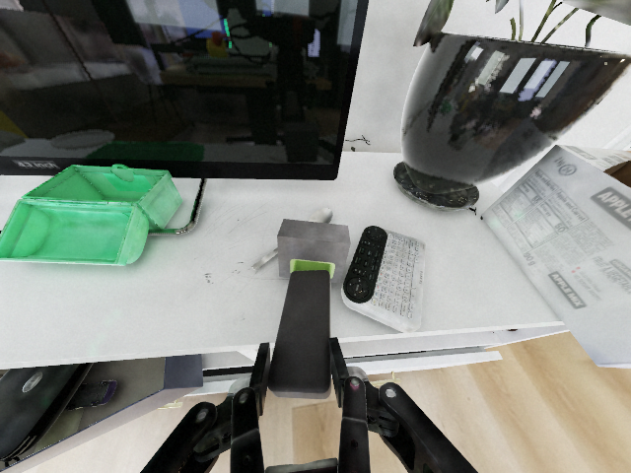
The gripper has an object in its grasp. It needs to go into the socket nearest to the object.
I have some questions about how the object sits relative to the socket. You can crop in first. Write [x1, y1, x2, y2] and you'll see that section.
[190, 220, 410, 440]
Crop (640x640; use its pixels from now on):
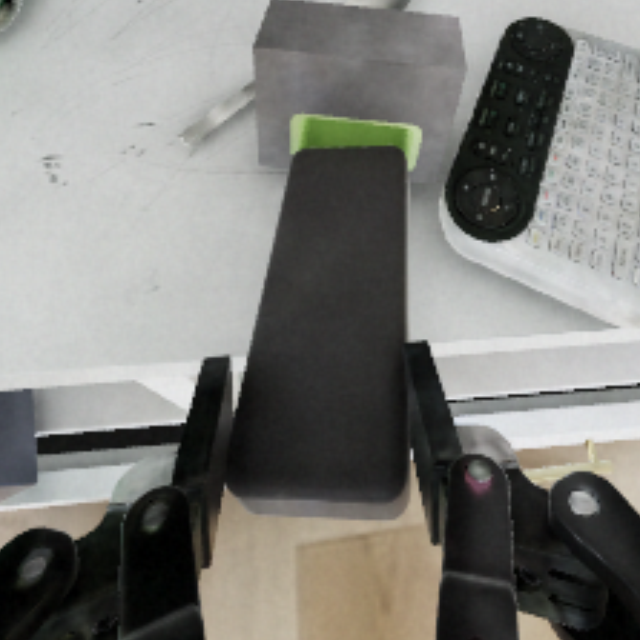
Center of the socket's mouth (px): [354, 143]
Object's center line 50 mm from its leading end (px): [340, 279]
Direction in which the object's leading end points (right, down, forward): [0.06, -0.61, 0.79]
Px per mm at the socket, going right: 2.4
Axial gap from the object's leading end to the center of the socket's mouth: 6 mm
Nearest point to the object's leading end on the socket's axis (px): [353, 154]
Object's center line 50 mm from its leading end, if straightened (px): [340, 278]
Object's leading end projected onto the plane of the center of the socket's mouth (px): [353, 151]
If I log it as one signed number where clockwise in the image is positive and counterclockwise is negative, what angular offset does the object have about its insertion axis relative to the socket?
-11°
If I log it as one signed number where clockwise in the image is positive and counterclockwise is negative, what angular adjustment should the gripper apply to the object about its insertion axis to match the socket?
11°
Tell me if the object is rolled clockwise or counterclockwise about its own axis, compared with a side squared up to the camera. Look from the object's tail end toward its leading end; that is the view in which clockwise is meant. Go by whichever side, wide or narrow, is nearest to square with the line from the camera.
Counterclockwise
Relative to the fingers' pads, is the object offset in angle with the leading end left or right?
Right
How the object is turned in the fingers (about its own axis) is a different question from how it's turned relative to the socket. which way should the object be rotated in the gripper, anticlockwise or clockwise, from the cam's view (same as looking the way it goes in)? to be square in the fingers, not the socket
clockwise
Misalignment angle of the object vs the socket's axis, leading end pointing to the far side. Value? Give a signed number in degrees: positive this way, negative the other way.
0
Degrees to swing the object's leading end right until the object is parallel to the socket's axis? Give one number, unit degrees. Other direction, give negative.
0
